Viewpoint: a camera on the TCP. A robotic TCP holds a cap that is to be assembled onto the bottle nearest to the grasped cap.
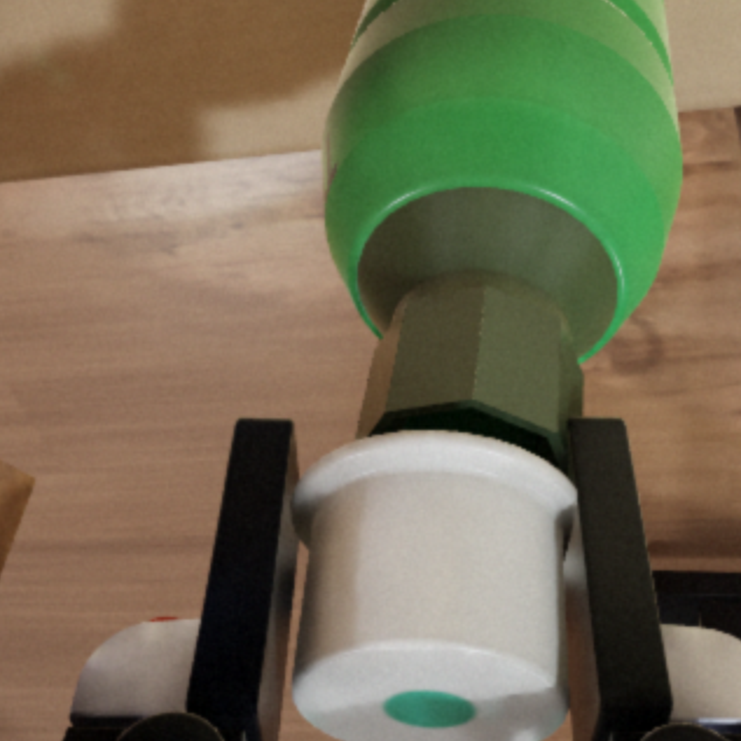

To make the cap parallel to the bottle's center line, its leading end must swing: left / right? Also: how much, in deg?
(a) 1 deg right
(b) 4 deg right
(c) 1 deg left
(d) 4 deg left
b
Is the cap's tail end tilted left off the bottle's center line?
No
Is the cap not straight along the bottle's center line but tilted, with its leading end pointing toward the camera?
Yes
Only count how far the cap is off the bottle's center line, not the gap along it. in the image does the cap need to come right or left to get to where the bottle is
right
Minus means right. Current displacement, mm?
2.9 mm
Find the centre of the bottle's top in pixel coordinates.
x=466, y=475
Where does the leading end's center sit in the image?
x=438, y=512
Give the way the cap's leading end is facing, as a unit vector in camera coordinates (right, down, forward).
[0.05, -0.69, 0.72]
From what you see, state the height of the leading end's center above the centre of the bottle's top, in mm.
5.6 mm
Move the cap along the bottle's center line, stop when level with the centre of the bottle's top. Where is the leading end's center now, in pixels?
x=443, y=475
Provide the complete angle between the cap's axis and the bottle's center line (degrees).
6 deg
